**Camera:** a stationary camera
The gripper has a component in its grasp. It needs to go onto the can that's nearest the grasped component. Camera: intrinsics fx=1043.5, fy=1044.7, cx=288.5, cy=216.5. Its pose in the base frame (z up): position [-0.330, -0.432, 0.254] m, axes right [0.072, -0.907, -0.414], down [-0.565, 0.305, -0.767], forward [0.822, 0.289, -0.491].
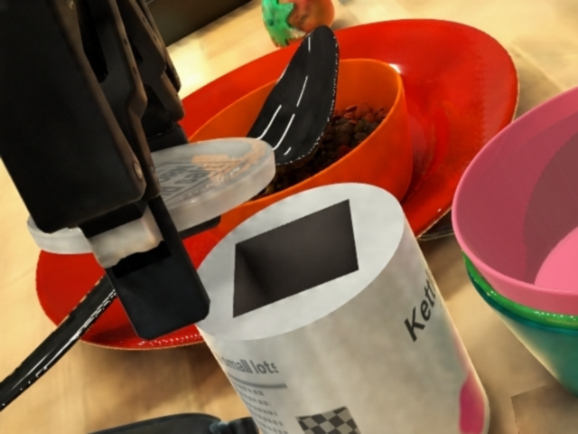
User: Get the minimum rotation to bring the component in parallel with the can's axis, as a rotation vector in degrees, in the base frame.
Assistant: [-8, -15, 0]
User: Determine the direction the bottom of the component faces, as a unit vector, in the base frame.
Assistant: [-0.25, 0.13, -0.96]
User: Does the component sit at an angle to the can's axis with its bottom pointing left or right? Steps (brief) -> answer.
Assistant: Bottom at (156, 202)
10 mm back along its center line: (146, 172)
If it were straight, that would be at (140, 177)
The difference has a component of 7.2 px right
At about 3.27 px/mm, that's 7.2 / 3.27 = 2.2 mm
Its upper end leans asin(2.2 / 10) = 13° that way, so its bottom points left
=> Left
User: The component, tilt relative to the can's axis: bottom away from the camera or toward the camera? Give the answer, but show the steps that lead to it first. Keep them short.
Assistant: Bottom at (156, 202)
10 mm back along its center line: (146, 172)
If it were straight, that would be at (140, 177)
The difference has a component of 2.4 px away from the camera
At about 1.31 px/mm, that's 2.4 / 1.31 = 1.8 mm
Its upper end leans asin(1.8 / 10) = 10° that way, so its bottom points toward the camera
=> Toward
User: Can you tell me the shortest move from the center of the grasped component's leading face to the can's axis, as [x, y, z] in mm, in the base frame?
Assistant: [-4.0, -32.6, 0.0]
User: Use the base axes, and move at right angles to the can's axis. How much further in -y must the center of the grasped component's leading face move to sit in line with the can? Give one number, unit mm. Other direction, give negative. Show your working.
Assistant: Move right ≈ 28.4 mm, along [0.39, -0.92, 0.00]
Move away from the camera ≈ -16.5 mm, along [0.92, 0.39, 0.00]
y: 28.4 × -0.92 + -16.5 × 0.39 = -32.6 mm
=> 32.6
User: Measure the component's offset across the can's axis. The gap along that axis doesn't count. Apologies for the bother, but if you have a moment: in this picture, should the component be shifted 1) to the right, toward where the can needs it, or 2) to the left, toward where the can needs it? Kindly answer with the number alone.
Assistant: 1
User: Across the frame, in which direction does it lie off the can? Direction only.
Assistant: left
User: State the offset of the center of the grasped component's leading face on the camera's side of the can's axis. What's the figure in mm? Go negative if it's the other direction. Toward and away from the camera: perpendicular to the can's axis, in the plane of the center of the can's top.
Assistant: -16.5
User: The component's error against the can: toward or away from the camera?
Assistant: Away
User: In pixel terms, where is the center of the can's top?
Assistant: (292, 255)
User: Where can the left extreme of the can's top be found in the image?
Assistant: (189, 316)
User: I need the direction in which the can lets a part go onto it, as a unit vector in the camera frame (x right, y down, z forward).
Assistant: [0.41, 0.77, 0.49]
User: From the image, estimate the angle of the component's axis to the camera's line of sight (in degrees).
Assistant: 75
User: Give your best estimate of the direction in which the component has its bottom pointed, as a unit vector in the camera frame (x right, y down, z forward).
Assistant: [0.26, 0.92, 0.30]
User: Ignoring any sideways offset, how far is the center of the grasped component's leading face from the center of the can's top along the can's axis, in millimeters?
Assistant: 31.8 mm
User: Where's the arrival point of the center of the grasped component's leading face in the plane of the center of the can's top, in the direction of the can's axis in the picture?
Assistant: (202, 278)
